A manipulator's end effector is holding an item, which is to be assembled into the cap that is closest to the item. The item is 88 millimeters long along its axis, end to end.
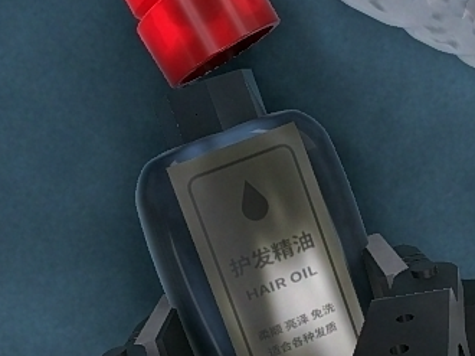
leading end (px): (201, 85)
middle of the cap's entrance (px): (226, 55)
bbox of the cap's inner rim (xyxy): [179, 24, 273, 84]
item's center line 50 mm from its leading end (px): (268, 270)
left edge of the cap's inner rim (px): (178, 85)
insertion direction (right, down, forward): [-0.52, -0.85, -0.12]
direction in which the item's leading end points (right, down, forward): [-0.34, -0.93, -0.11]
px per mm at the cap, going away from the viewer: 0.4
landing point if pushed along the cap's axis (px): (195, 74)
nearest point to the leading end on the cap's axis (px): (232, 66)

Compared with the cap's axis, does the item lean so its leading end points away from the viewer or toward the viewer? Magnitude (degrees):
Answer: away, 1°

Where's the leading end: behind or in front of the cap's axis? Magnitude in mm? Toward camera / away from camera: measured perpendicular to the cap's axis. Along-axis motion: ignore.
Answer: Hard to tell from this view: probably between 13.0 mm in front and 2.0 mm behind. A closer look or another angle would help.

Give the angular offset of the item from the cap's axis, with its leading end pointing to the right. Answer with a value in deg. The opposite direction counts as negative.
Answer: 11

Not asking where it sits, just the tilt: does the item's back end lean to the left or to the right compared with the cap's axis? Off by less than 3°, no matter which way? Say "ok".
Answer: left
